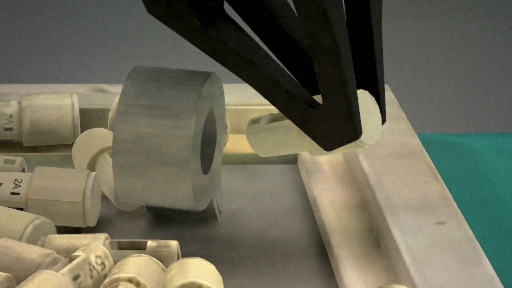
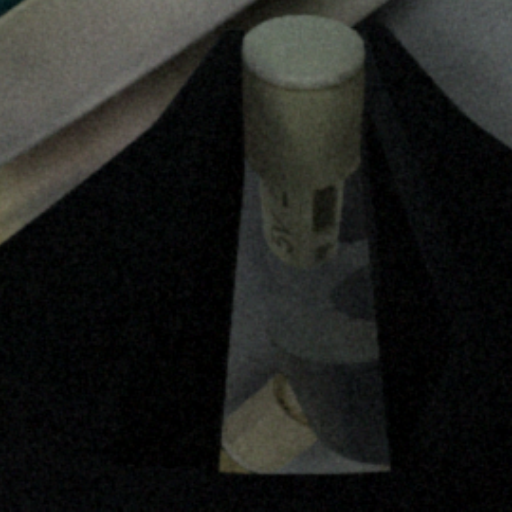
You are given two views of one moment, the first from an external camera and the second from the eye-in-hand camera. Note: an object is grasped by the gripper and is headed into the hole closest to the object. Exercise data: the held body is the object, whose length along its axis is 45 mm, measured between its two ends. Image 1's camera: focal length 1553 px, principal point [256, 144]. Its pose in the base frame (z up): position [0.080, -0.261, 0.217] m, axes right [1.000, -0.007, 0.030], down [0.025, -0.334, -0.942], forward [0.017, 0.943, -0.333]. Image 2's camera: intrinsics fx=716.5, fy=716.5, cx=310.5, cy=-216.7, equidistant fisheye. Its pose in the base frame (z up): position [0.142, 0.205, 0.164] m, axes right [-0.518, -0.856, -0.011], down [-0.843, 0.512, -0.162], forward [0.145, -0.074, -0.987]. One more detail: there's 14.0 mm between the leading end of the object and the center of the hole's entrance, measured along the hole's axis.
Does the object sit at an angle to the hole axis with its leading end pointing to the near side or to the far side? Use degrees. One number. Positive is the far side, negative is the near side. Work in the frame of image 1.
24.7
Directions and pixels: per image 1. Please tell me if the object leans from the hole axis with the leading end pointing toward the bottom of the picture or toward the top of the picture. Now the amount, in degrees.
13.1° down
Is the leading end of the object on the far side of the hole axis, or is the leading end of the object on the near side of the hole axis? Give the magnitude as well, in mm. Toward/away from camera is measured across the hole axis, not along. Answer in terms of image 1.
12 mm to the far side
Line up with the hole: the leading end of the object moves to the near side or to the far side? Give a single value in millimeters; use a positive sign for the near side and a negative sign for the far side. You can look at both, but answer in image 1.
12
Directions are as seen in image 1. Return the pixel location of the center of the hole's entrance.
[208, 141]
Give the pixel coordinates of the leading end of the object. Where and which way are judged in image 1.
[257, 137]
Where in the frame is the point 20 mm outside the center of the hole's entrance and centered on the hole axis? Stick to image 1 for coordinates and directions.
[266, 148]
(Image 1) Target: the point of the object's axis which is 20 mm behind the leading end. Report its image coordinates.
[305, 128]
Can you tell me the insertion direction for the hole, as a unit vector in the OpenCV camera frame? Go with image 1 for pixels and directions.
[-0.97, -0.10, 0.20]
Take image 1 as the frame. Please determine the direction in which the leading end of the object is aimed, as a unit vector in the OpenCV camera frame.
[-0.80, 0.14, 0.58]
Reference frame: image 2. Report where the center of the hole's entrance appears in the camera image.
[386, 286]
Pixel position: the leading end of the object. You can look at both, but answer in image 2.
[300, 242]
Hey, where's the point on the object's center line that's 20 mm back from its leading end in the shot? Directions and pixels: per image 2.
[301, 164]
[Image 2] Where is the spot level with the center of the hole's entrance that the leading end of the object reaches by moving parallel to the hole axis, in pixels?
[323, 300]
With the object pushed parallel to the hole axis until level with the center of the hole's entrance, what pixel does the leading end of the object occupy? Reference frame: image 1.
[217, 133]
